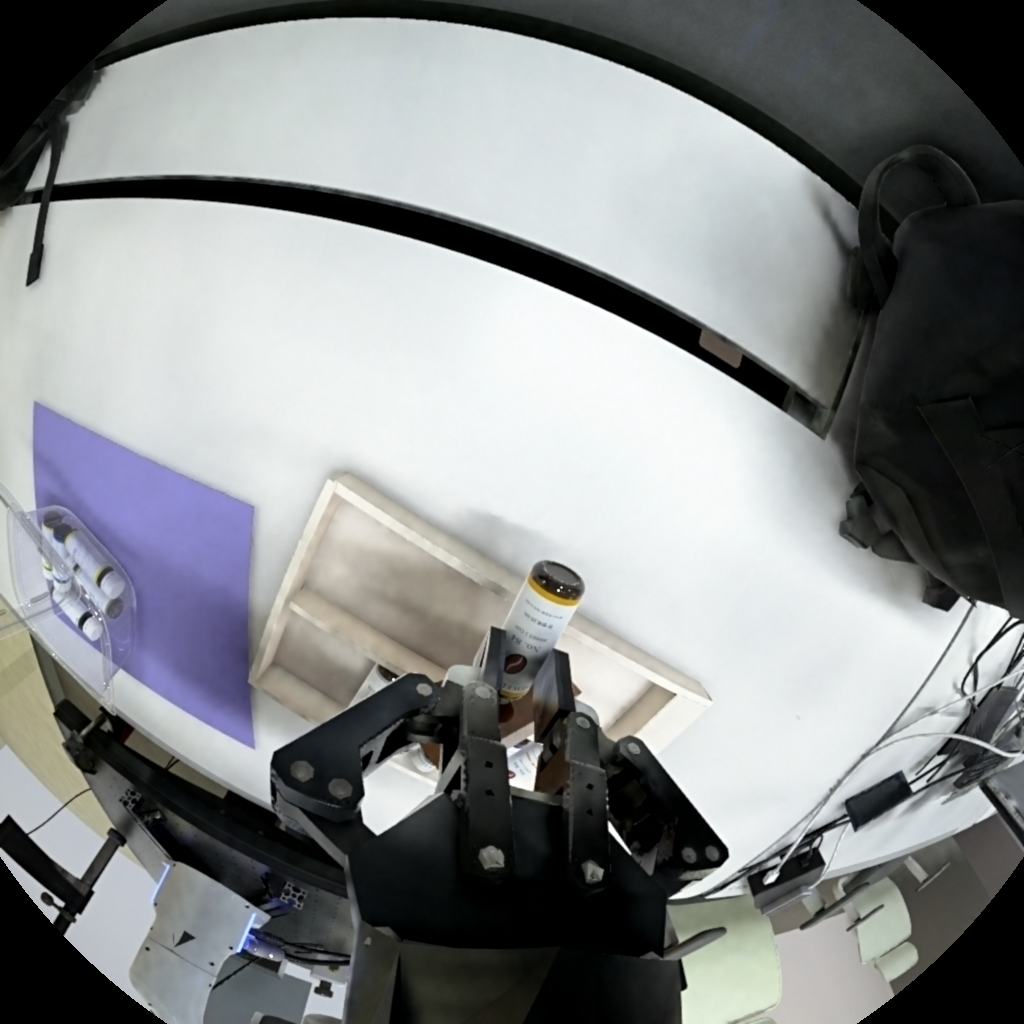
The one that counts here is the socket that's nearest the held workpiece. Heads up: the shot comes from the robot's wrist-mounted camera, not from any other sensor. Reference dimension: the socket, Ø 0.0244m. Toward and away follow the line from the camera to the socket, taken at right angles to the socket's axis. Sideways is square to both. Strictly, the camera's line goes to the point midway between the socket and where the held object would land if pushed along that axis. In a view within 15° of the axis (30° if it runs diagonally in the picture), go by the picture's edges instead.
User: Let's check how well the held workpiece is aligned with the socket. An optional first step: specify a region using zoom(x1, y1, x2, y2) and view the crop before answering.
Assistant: zoom(410, 560, 620, 770)
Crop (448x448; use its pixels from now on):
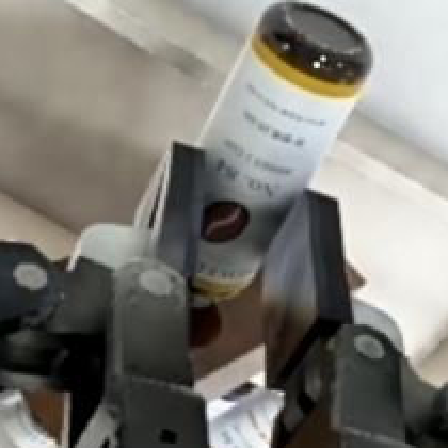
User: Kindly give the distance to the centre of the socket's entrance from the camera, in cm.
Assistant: 21.3 cm
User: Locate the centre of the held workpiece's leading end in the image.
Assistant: (187, 280)
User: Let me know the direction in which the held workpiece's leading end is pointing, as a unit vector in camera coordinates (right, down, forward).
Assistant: [-0.38, 0.87, 0.31]
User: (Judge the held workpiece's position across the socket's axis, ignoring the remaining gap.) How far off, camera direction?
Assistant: 2.1 mm too close to the camera.
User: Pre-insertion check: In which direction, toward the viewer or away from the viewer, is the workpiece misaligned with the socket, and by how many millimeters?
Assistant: Toward the viewer, 2.1 mm
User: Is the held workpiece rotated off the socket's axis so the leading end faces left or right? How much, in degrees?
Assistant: Right, 10°
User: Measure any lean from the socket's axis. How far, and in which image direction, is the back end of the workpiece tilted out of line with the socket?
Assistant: 10° to the left
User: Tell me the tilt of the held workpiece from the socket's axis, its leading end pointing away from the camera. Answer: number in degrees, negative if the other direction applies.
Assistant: 6
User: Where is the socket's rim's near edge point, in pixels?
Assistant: (154, 328)
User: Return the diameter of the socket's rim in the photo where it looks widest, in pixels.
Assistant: 106 px
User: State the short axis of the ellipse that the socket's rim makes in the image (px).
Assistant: 63 px
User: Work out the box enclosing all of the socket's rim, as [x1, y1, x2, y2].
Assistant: [131, 263, 221, 346]
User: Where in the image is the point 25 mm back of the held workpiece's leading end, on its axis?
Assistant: (231, 201)
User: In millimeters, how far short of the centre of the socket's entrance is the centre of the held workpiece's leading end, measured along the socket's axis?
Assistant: 8.4 mm
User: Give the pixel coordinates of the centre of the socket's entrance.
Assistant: (177, 304)
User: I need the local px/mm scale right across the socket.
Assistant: 4.4
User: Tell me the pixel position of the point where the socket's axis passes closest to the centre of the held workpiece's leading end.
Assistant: (197, 282)
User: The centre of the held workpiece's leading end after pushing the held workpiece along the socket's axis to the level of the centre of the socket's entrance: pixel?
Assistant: (167, 302)
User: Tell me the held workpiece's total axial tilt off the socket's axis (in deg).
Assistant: 12°
